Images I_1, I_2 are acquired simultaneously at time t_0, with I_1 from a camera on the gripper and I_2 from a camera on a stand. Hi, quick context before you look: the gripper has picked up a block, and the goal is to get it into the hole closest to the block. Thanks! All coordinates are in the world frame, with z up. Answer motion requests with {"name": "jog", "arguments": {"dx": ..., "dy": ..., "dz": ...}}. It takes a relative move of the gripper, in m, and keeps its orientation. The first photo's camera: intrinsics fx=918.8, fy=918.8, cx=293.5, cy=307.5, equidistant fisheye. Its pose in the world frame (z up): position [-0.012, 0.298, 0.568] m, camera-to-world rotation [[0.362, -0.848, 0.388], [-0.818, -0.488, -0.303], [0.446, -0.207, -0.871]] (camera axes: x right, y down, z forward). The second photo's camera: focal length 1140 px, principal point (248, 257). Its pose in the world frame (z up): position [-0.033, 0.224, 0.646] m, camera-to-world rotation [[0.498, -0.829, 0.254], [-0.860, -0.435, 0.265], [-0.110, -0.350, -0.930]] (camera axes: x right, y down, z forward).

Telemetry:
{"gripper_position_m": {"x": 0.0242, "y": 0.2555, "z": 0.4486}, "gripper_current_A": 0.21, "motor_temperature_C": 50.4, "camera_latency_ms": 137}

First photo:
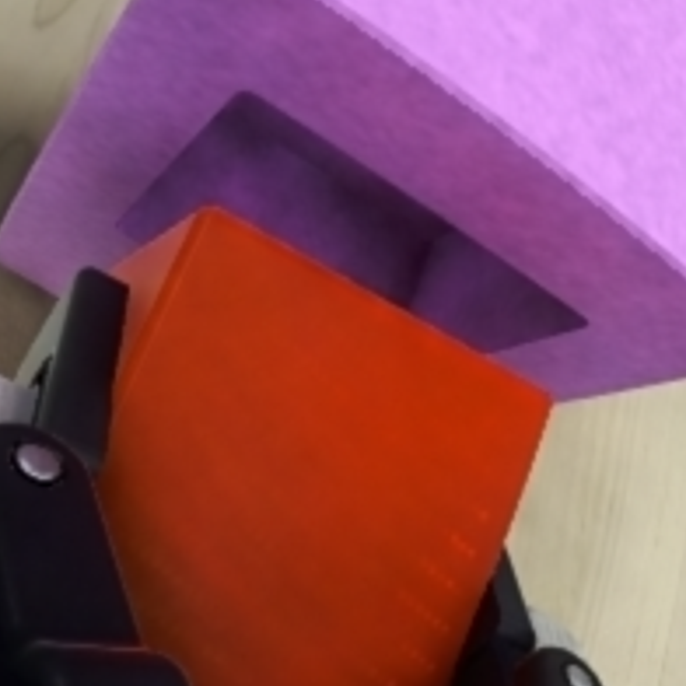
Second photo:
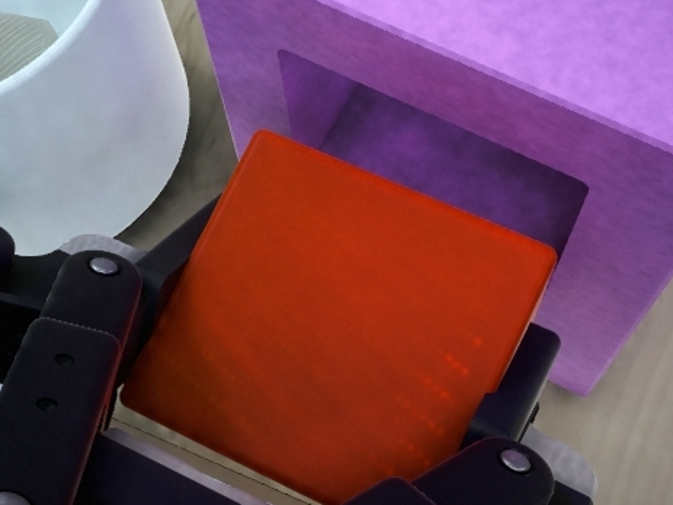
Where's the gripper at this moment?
{"x": 0.0242, "y": 0.2555, "z": 0.4486}
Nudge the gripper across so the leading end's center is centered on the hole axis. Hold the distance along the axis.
{"name": "jog", "arguments": {"dx": 0.0000, "dy": 0.0016, "dz": 0.0022}}
